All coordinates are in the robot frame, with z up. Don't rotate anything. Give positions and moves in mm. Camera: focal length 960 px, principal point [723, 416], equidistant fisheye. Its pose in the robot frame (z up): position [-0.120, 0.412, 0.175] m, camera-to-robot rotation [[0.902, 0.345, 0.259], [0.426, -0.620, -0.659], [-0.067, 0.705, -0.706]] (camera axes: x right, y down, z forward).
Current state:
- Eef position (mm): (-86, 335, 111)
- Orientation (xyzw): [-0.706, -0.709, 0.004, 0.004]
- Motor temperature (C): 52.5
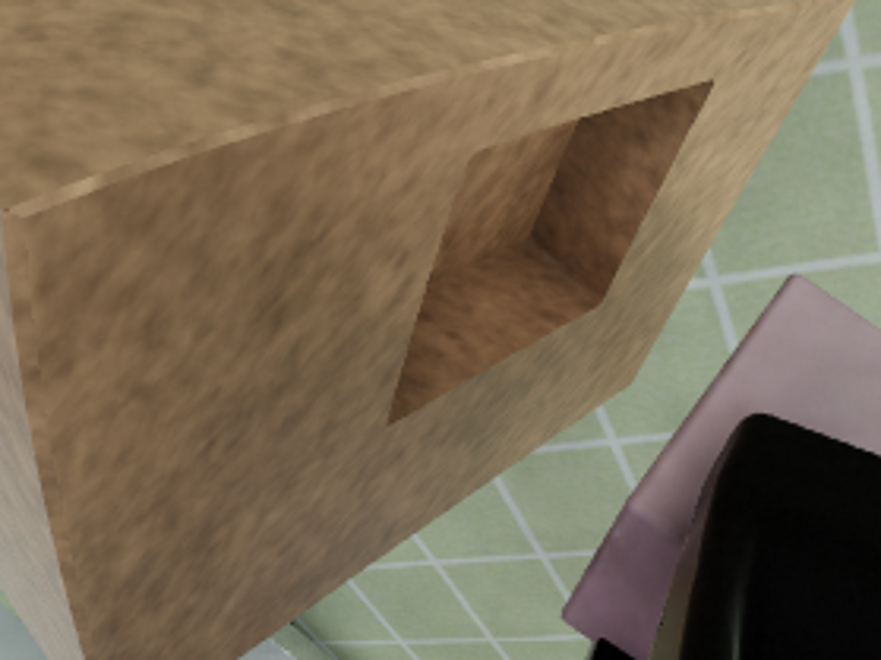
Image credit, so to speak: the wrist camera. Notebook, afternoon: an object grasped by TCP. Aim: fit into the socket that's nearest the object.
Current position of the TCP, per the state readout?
(-86, 335, 111)

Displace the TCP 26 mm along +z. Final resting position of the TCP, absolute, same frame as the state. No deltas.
(-86, 335, 137)
